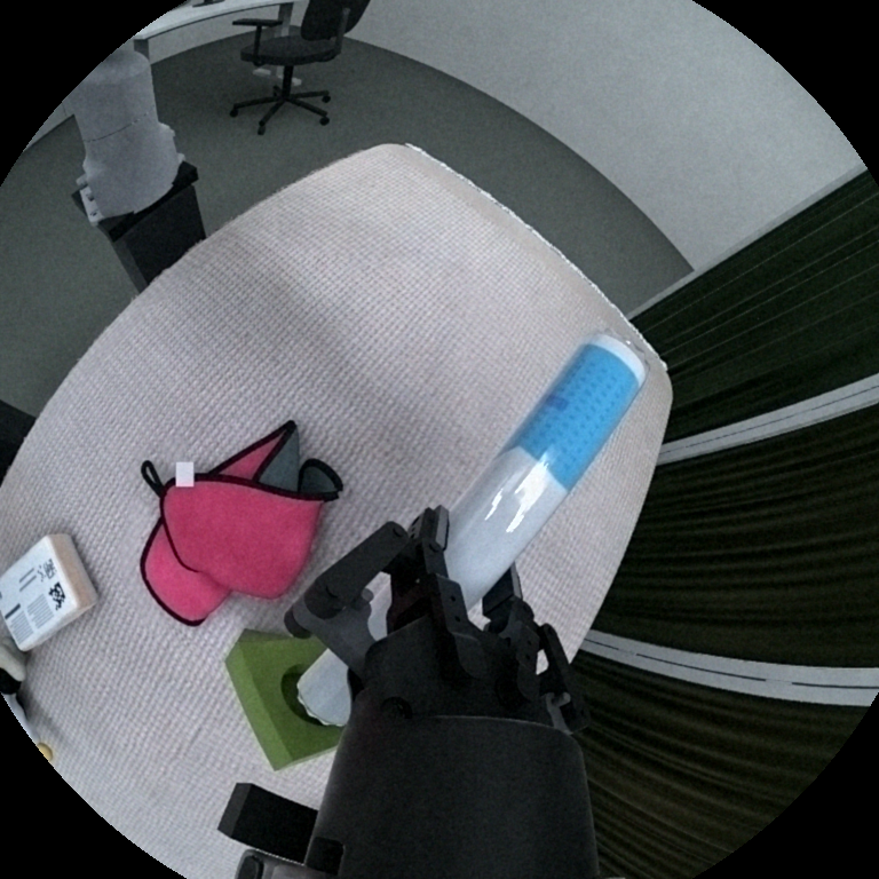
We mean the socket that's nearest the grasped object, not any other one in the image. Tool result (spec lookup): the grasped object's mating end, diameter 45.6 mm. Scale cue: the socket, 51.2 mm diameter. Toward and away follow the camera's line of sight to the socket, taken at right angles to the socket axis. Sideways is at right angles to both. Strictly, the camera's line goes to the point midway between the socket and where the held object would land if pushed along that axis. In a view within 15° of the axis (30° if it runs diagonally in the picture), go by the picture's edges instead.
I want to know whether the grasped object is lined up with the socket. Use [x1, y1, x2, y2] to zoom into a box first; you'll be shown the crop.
[250, 520, 510, 780]
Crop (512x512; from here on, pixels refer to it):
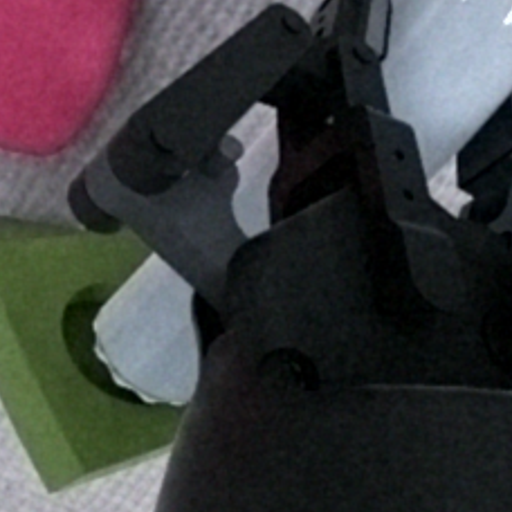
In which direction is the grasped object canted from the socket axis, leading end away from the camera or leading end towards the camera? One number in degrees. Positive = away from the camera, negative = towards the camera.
-8
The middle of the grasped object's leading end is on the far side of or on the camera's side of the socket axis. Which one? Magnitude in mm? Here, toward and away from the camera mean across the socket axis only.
camera's side, 0.7 mm
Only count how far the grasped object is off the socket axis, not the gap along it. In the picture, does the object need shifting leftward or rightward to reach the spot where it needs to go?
It needs shifting leftward.
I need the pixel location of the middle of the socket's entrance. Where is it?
(127, 341)
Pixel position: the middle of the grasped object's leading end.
(148, 353)
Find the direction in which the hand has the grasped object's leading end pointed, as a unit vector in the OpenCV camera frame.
[-0.63, 0.78, -0.01]
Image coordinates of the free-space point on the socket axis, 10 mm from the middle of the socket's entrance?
(140, 331)
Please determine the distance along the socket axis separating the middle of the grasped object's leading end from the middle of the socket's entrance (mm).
5.0 mm
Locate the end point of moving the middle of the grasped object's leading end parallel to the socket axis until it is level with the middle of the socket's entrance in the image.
(142, 358)
